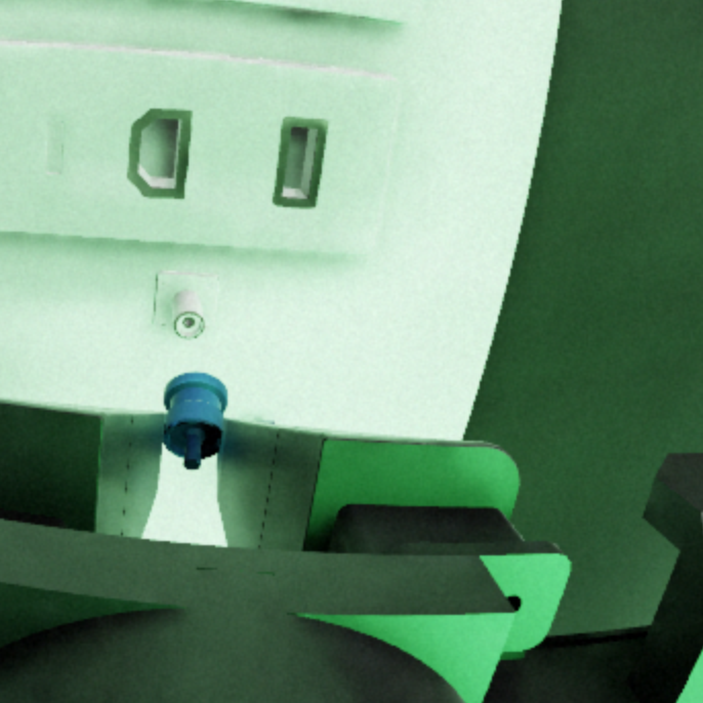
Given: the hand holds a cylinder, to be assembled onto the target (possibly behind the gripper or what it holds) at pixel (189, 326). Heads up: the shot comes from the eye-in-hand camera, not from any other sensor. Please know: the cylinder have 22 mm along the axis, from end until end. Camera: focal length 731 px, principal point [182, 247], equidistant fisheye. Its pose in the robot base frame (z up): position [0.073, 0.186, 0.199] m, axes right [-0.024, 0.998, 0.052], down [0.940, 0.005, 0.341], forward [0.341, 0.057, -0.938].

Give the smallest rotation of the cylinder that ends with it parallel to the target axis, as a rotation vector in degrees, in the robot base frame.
[-5, -13, 0]
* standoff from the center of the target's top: 31 mm
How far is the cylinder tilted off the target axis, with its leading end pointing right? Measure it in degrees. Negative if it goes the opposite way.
+7
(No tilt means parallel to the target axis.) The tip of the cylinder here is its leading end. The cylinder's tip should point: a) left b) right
a
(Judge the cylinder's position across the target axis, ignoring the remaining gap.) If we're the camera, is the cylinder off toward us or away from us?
away from us
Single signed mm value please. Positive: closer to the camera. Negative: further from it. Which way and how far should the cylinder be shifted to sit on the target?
2
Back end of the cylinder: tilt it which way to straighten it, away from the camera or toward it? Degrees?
Toward the camera, 12°
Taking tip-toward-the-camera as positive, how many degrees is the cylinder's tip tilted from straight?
12 degrees
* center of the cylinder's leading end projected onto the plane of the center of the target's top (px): [188, 332]
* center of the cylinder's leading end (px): [196, 393]
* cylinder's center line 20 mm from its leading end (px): [192, 458]
